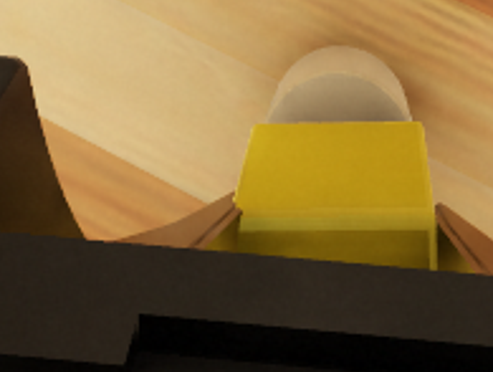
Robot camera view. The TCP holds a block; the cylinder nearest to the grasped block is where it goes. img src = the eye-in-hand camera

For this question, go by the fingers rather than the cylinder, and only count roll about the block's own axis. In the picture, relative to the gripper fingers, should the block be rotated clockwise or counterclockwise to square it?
It should be rotated clockwise.
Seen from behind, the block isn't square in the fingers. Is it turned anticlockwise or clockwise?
anticlockwise
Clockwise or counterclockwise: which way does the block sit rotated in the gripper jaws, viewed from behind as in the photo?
Counterclockwise
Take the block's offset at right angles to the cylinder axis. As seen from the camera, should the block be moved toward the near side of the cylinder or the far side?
near
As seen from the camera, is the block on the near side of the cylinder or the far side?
far
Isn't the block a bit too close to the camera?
No
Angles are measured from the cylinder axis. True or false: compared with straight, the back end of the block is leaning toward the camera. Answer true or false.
false
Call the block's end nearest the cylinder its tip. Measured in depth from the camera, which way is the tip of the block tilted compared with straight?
Toward the camera
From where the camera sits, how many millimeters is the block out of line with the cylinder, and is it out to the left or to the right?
1 mm, to the right
